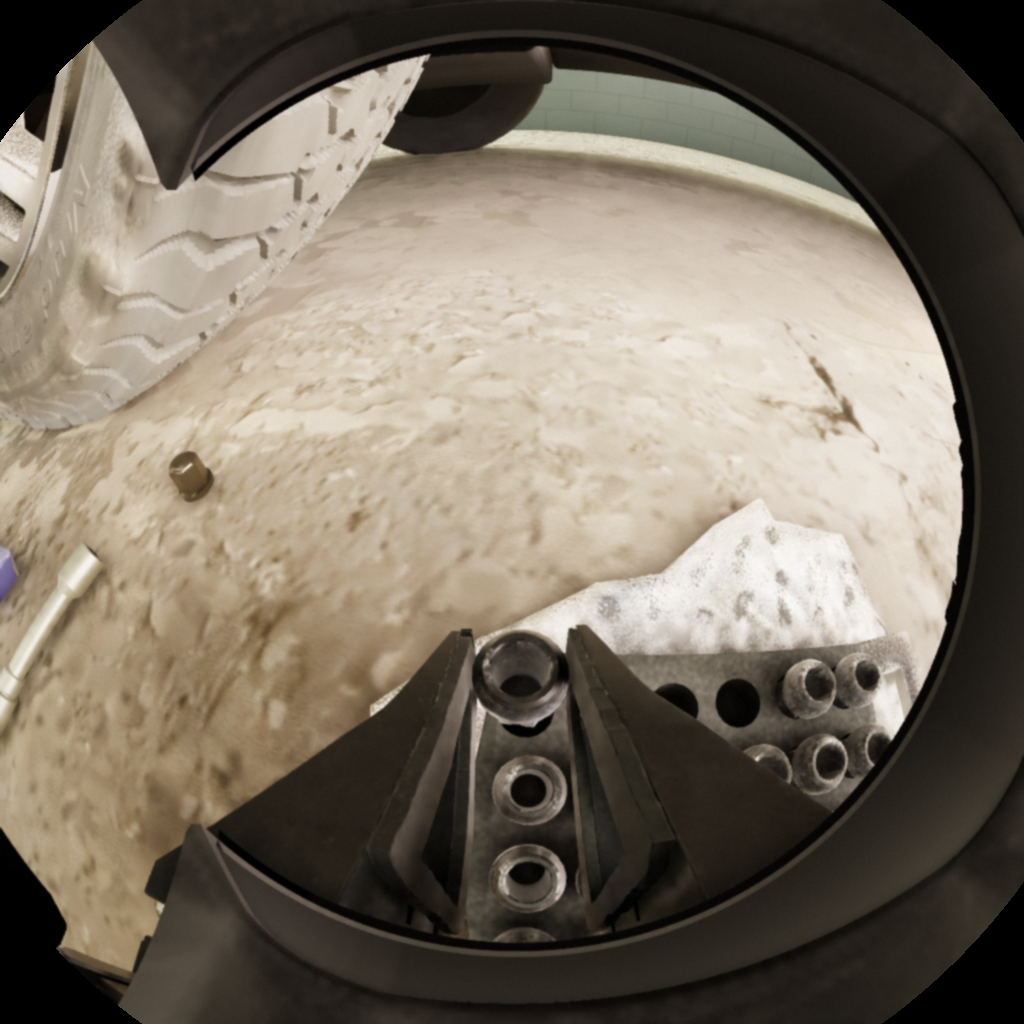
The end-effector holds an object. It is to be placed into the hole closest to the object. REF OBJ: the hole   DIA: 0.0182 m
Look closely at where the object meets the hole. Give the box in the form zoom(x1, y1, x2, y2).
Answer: zoom(450, 630, 600, 780)
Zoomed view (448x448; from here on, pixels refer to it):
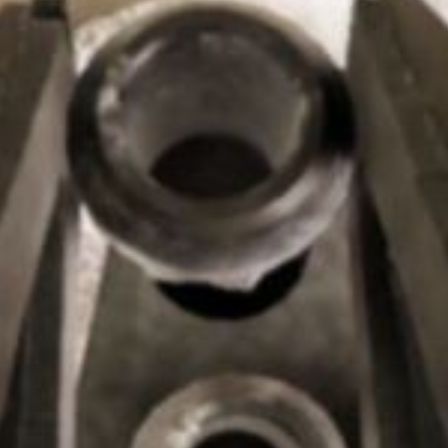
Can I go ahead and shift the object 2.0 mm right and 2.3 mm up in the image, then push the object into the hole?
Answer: Yes. It's already straight, so go ahead.
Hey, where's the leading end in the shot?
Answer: (211, 206)
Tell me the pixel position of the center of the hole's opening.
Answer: (226, 240)
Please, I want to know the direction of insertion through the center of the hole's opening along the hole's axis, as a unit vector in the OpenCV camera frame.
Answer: [0.00, 0.61, 0.79]
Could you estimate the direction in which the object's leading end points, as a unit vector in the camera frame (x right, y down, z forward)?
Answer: [0.02, 0.62, 0.78]
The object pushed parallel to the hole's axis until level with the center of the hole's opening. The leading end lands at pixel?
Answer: (207, 260)
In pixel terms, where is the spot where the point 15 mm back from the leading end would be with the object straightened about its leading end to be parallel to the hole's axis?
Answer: (214, 164)
